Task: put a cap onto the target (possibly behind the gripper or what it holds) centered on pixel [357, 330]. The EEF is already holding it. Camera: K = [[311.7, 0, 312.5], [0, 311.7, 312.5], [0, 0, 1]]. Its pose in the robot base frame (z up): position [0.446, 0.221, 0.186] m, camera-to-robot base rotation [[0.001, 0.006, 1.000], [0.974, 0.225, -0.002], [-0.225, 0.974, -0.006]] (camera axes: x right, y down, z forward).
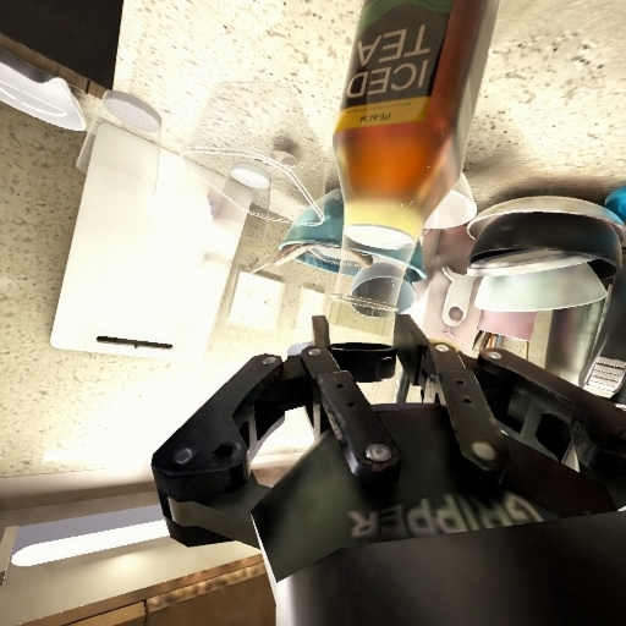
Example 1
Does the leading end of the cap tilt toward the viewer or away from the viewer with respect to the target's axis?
Toward

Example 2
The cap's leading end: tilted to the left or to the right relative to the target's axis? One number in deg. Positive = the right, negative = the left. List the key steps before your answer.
Leading end at [359, 346]
10 mm back along its center line: [359, 364]
If it were straight, that would be at [355, 364]
The difference has a component of 4.0 px to the right
At about 1.87 px/mm, that's 4.0 / 1.87 = 2.1 mm
Its tail end leans asin(2.1 / 10) = 12° that way, so its leading end points to the left
So: -12

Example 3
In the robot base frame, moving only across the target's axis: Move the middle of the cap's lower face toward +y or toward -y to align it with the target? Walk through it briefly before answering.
Move to the right ≈ -3.4 mm, along [-0.16, 0.99, 0.00]
Move away from the viewer ≈ 2.0 mm, along [0.99, 0.16, 0.00]
y: -3.4 × 0.99 + 2.0 × 0.16 = -3.0 mm
So: -y

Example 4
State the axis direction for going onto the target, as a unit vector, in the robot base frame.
[0.00, 0.00, -1.00]

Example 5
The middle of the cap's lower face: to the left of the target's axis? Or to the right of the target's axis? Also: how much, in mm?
Right, 3.4 mm

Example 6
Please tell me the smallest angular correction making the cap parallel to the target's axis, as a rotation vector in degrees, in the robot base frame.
[13, -1, 0]

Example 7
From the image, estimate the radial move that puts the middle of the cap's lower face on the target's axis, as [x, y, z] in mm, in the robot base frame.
[2.5, -3.0, 0.0]

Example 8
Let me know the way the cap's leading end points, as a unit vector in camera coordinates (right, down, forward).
[0.01, -1.00, -0.01]

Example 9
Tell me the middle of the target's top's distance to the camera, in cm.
17.3 cm

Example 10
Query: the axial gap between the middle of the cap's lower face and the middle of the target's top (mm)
8.1 mm

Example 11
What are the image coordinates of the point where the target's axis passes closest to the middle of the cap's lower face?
[353, 344]

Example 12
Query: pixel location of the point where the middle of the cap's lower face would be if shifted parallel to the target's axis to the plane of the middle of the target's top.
[363, 331]

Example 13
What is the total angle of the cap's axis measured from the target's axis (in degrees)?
13 deg
